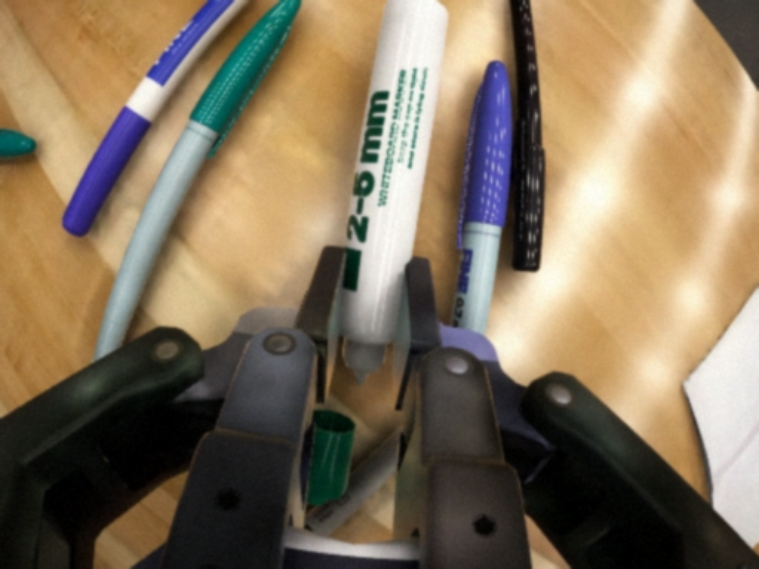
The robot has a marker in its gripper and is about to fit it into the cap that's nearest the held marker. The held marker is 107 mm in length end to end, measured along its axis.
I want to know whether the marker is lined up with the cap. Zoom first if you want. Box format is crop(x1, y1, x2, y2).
crop(190, 230, 450, 490)
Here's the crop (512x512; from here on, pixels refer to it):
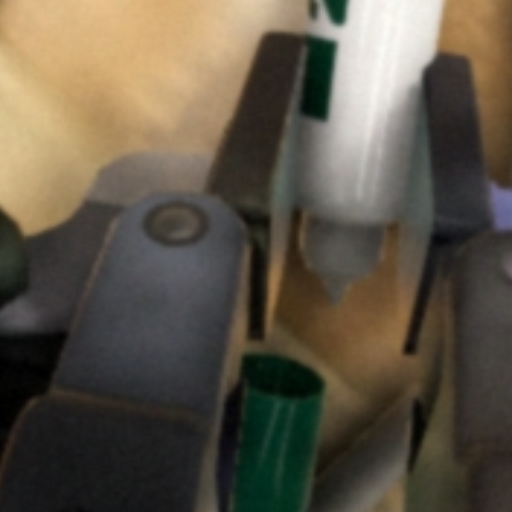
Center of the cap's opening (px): (275,375)
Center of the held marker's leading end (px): (334,304)
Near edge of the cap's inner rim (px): (269,395)
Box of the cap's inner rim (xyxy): [228, 353, 322, 398]
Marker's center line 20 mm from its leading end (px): (353,173)
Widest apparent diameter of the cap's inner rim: 96 px
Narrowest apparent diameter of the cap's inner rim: 40 px
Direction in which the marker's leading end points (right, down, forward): [-0.15, 0.97, 0.19]
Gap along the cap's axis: 12 mm
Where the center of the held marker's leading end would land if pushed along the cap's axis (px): (315,375)
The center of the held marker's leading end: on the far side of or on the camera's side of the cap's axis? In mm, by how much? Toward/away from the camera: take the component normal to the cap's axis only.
3 mm to the far side
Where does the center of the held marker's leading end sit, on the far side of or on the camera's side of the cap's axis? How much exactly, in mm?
3 mm to the far side
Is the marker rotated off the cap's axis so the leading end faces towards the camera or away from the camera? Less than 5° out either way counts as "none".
Away
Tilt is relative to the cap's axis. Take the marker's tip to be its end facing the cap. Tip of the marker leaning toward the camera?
No
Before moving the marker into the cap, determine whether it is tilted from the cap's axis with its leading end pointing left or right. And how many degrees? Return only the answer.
5° right
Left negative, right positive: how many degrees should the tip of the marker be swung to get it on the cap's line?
-5°
